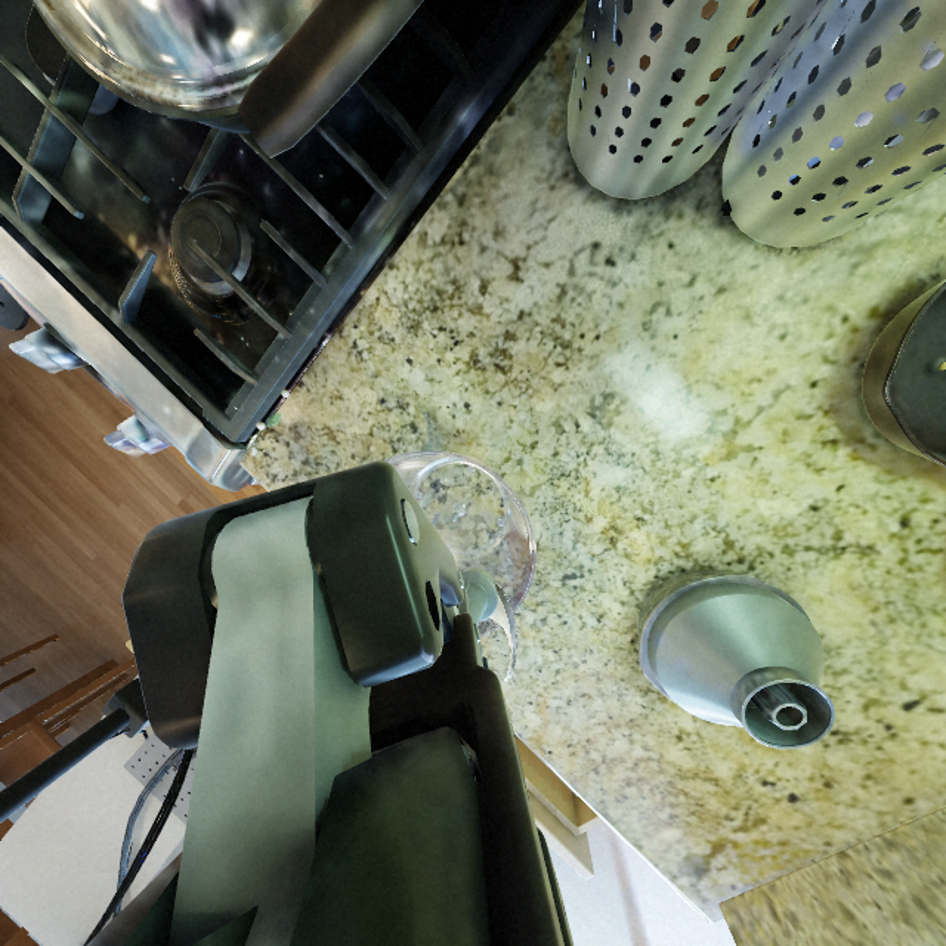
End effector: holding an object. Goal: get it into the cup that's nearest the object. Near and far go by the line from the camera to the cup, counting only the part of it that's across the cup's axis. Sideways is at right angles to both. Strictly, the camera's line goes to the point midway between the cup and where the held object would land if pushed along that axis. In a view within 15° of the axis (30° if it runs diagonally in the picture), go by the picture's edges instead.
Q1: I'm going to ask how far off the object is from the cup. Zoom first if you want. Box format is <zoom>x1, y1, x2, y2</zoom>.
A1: <zoom>210, 400, 670, 860</zoom>
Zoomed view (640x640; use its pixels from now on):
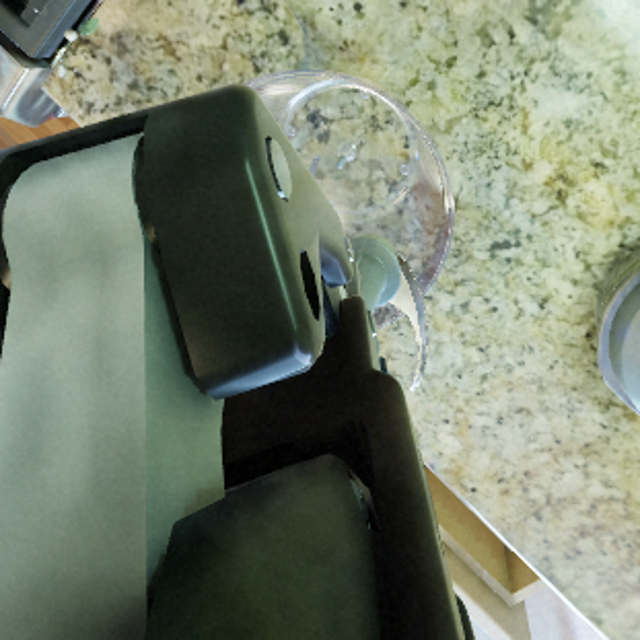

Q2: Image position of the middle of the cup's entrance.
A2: x=309, y=210

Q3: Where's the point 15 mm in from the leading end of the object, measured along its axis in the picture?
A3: x=363, y=279

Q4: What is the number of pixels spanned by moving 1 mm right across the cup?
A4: 2.1

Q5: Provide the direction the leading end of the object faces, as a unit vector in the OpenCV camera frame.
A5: [0.20, -0.03, 0.98]

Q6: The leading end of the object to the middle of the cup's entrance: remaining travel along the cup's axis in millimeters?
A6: 17.0 mm

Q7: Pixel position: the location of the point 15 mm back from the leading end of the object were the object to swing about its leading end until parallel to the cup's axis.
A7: x=366, y=284

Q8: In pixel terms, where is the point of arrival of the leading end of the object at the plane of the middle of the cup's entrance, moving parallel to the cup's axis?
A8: x=375, y=241

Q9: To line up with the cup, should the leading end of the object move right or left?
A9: Left

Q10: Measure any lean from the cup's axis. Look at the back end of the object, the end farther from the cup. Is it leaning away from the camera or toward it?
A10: Toward it

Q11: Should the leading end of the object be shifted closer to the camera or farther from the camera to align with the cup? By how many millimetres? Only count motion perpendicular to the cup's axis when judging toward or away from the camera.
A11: Closer, 1.3 mm

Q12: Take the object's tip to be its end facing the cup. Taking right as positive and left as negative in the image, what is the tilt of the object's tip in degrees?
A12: 6°

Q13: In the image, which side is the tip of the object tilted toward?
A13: Right
